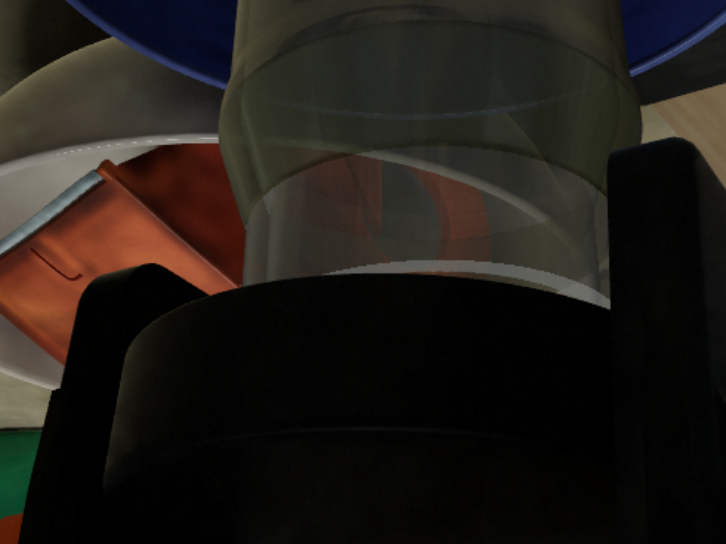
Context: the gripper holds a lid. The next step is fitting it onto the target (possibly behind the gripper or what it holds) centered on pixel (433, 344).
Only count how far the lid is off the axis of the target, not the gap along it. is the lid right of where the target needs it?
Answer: no
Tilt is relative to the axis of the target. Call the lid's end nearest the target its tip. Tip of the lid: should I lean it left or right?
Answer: Left.
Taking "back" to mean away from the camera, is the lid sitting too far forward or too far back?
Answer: too far forward
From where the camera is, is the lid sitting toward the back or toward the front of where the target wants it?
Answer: front
